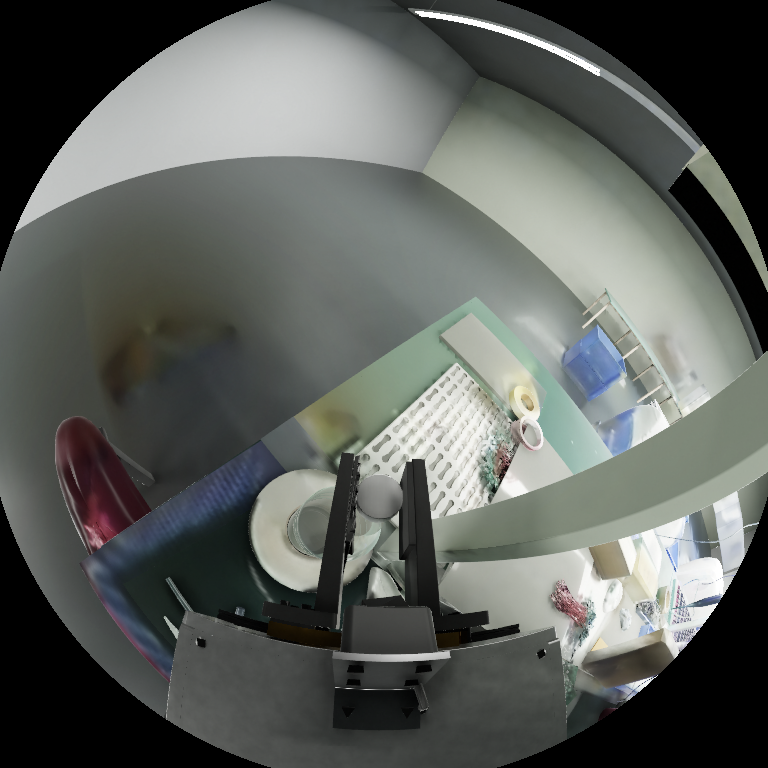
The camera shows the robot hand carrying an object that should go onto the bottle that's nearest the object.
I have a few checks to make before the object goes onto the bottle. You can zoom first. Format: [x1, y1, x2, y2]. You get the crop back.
[310, 460, 430, 580]
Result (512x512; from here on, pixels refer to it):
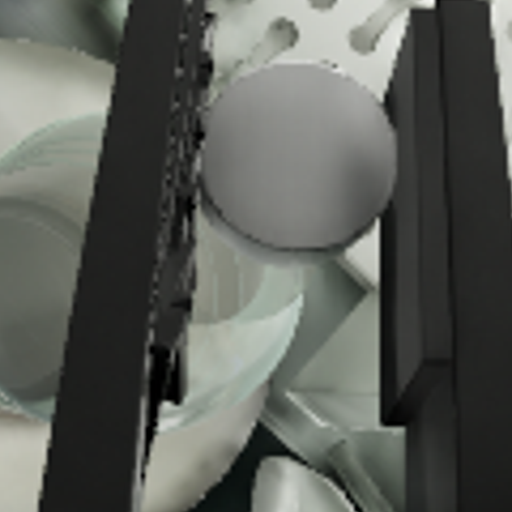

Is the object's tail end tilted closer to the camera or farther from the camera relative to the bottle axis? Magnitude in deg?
Closer, 13.9°

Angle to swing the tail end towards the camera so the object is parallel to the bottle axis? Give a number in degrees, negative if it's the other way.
-13.9

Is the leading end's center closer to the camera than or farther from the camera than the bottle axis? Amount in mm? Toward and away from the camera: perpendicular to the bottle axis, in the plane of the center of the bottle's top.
Farther, 6.7 mm

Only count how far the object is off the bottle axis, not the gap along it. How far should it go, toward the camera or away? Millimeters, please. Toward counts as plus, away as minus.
+6.7 mm

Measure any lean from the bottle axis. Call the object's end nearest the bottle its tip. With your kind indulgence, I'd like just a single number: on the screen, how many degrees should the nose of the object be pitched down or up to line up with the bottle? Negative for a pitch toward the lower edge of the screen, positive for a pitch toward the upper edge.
+8.9°

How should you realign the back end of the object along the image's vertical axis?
Tilt it down
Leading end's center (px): (288, 178)
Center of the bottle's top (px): (241, 243)
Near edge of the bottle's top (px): (166, 268)
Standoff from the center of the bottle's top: 7.2 mm
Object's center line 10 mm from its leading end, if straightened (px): (318, 165)
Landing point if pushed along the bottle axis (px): (269, 185)
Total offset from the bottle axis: 9.2 mm
